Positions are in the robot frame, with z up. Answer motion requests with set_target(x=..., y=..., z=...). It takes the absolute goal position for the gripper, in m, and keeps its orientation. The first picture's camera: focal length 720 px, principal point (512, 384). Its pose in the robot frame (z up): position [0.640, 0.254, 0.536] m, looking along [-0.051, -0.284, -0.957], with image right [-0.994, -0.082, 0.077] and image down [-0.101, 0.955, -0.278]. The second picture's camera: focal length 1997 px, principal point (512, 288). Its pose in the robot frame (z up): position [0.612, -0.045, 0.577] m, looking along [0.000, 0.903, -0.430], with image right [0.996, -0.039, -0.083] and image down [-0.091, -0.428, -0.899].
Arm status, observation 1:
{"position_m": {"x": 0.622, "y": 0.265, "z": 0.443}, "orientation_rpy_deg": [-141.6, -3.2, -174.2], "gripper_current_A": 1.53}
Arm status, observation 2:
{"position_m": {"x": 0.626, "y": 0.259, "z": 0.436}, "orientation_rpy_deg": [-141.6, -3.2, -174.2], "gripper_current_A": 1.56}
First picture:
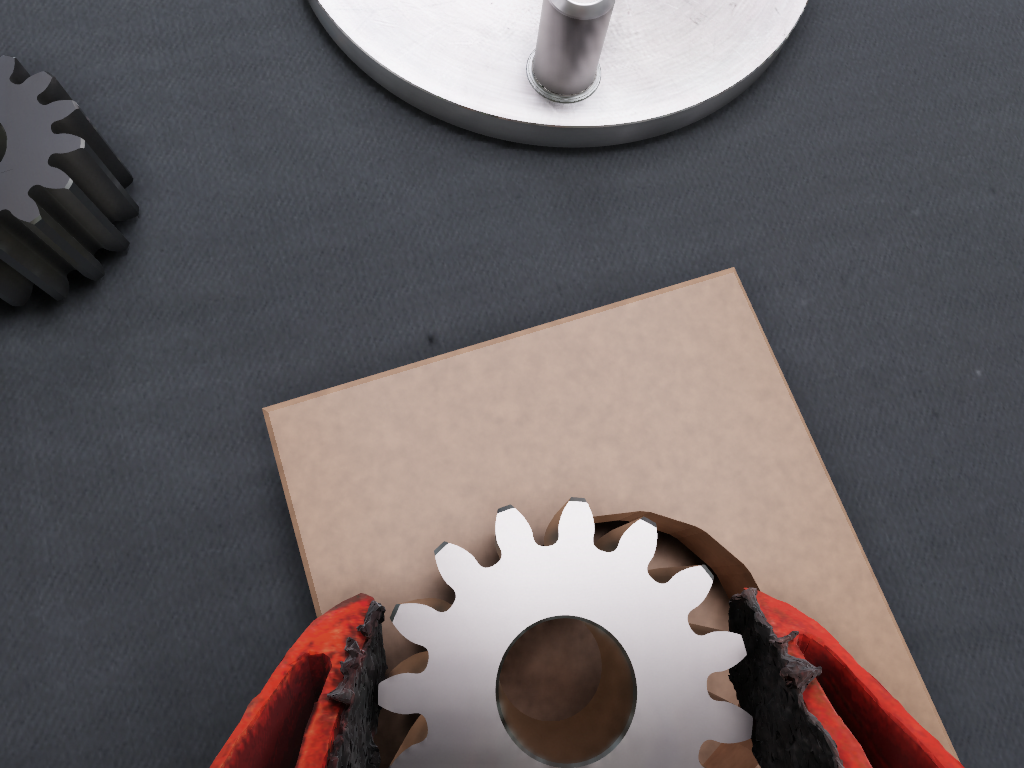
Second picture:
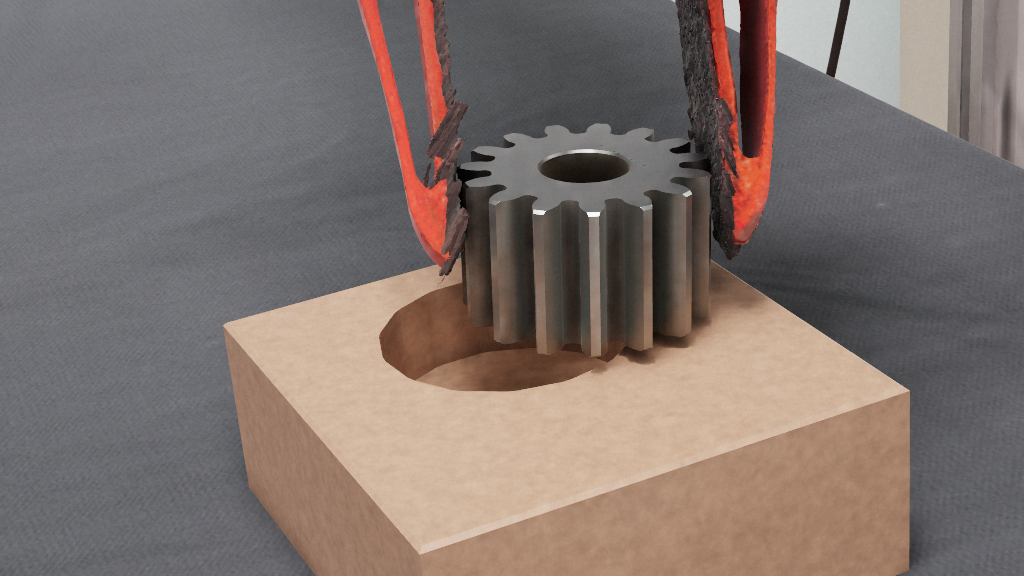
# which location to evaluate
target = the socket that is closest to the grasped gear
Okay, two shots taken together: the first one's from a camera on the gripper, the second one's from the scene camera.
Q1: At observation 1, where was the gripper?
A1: {"x": 0.622, "y": 0.265, "z": 0.443}

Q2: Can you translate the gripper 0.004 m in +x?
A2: set_target(x=0.630, y=0.259, z=0.436)

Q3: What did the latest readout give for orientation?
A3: [-141.6, -3.2, -174.2]

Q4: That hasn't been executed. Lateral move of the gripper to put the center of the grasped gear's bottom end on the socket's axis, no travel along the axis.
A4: set_target(x=0.612, y=0.258, z=0.436)
